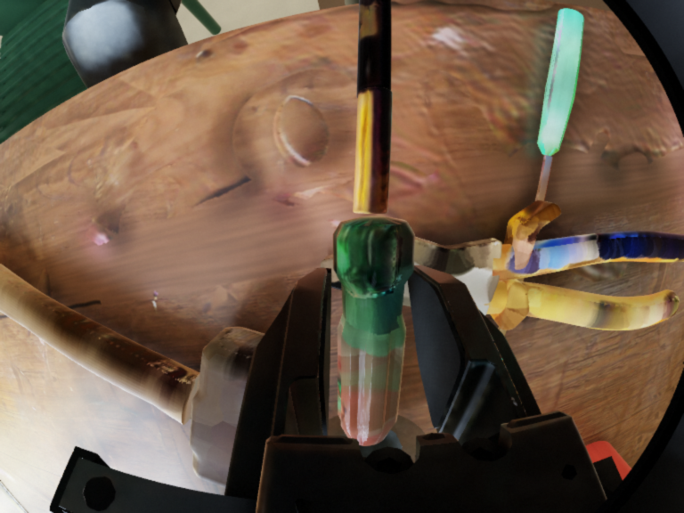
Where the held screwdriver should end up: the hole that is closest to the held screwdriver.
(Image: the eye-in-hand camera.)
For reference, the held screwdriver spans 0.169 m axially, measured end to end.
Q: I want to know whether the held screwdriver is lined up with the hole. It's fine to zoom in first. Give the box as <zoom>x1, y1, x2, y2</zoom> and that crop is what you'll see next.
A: <zoom>260, 230, 540, 510</zoom>
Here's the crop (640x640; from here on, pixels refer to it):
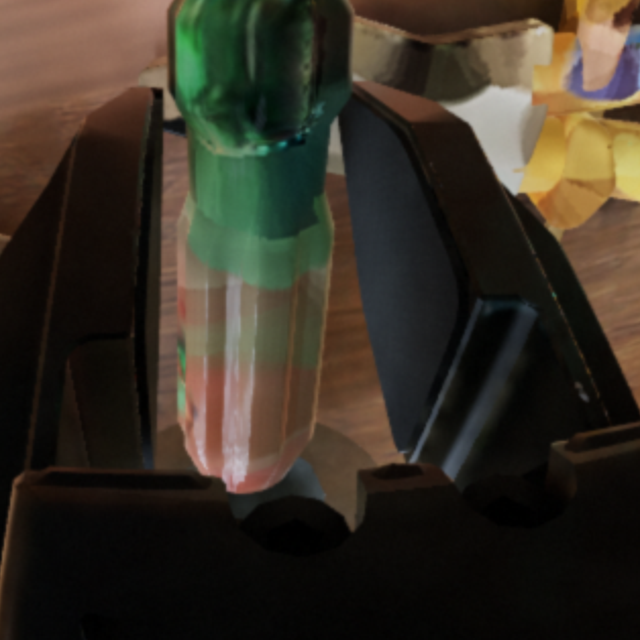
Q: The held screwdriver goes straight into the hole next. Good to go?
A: No. Tilt the held screwdriver's rear end 3° to the left, pivoting on its leading end. Then slide it straight in.
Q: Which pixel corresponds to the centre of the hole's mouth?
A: (246, 495)
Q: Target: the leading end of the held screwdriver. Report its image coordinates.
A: (243, 465)
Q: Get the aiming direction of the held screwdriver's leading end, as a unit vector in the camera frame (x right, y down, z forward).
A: [-0.01, 0.97, 0.23]
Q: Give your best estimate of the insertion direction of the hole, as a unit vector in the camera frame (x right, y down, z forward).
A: [0.04, 0.98, 0.22]
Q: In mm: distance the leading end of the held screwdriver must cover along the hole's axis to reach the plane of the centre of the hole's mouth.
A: 7.0 mm
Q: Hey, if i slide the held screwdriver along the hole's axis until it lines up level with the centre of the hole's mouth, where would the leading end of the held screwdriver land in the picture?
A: (243, 493)
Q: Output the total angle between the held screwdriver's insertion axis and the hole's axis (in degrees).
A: 3°
